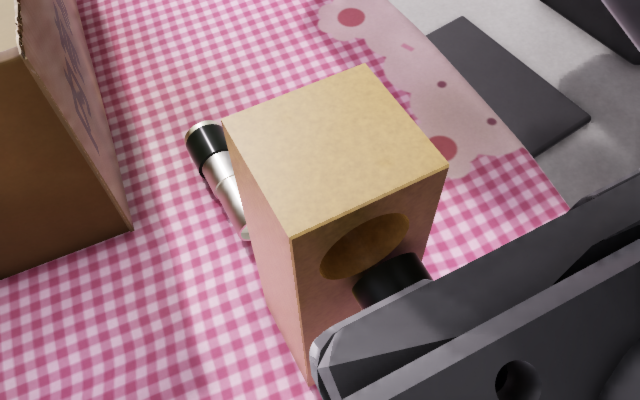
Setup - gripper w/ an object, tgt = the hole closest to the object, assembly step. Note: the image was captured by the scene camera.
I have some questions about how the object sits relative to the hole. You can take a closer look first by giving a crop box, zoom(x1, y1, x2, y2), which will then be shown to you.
zoom(270, 160, 490, 380)
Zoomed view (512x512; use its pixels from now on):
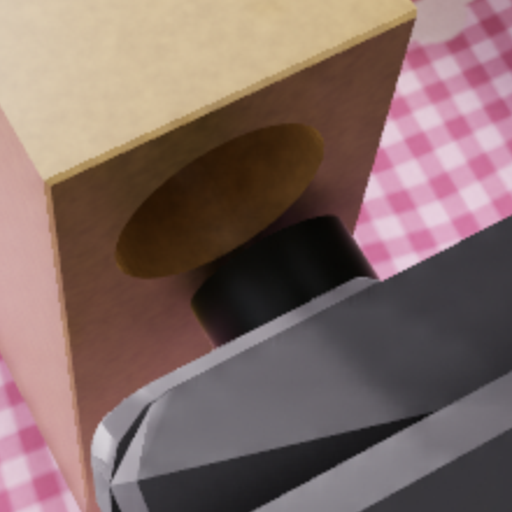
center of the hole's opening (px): [221, 204]
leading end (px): [267, 265]
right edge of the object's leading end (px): [342, 220]
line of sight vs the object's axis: 75 degrees
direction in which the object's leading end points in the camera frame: [-0.46, -0.78, 0.43]
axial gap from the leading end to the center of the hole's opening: 2 mm
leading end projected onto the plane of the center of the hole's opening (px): [258, 252]
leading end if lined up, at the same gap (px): [230, 218]

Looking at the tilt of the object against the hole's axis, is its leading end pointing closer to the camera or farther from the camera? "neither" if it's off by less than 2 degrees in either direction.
closer

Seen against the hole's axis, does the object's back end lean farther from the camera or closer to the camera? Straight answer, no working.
farther

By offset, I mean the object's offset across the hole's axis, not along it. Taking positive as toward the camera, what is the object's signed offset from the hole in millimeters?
-18 mm

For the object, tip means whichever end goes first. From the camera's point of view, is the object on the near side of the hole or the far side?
The far side.

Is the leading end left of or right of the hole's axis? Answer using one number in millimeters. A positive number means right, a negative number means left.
+1

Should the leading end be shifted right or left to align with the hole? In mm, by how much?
1 mm left
